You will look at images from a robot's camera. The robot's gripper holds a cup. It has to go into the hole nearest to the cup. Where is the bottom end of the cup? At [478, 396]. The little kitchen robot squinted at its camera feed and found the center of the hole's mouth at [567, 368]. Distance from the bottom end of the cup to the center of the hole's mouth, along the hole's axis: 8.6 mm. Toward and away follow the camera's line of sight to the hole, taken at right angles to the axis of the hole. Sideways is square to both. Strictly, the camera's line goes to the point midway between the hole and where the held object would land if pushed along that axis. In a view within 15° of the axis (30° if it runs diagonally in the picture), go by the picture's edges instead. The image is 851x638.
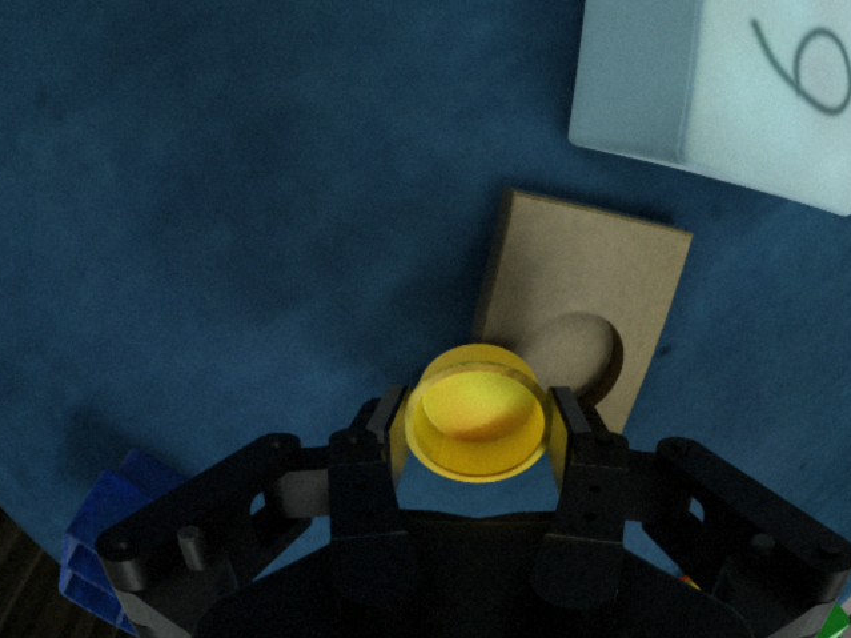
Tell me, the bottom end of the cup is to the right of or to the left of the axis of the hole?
Left
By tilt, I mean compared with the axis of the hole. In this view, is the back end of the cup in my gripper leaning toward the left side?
Yes
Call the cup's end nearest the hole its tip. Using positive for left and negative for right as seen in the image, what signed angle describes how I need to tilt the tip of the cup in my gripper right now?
9°
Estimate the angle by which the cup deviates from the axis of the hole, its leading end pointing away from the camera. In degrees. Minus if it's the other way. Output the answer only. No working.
5
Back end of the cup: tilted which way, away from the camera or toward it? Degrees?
Toward the camera, 5°
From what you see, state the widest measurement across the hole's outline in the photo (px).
124 px
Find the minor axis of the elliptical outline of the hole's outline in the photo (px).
99 px
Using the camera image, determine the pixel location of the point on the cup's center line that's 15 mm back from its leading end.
[478, 421]
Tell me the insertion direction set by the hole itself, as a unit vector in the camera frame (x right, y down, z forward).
[-0.14, -0.32, 0.94]
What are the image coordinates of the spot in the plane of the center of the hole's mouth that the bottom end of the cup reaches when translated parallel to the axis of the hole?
[474, 383]
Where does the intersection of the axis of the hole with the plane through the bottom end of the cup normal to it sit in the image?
[575, 380]
